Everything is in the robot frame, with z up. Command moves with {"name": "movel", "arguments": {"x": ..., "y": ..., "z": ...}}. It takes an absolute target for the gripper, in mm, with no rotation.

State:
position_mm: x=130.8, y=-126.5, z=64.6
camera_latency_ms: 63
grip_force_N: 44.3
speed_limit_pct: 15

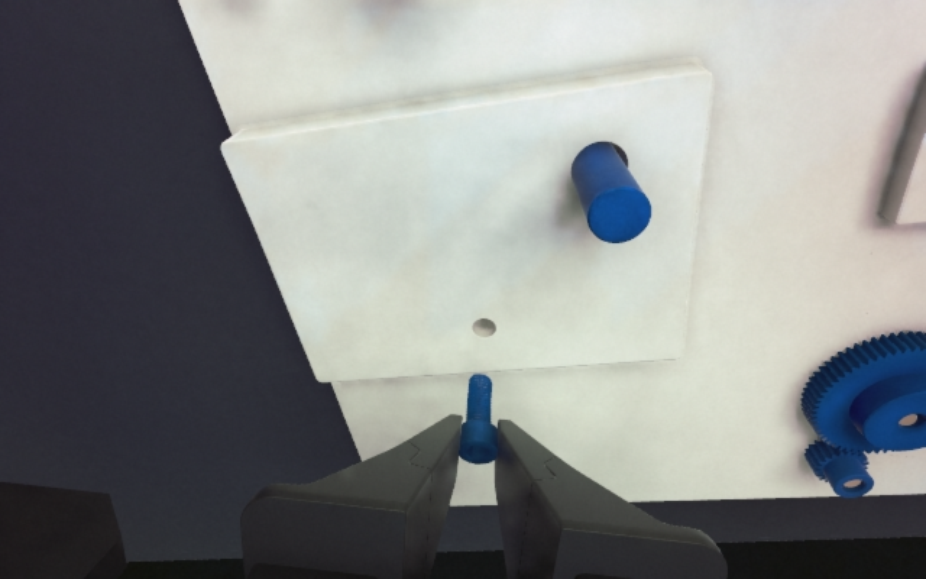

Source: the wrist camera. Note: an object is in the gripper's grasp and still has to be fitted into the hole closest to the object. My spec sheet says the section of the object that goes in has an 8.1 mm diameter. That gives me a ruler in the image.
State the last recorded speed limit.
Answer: 15%

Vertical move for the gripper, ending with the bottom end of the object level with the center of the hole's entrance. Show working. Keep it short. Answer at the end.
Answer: Now at x=130.8, y=-126.5, z=64.6
Move by x=0.0, y=0.0, z=-27.6
x: 130.8 + 0.0 = 130.8
y: -126.5 + 0.0 = -126.5
z: 64.6 - 27.6 = 37.0
So: {"name": "movel", "arguments": {"x": 130.8, "y": -126.5, "z": 37.0}}
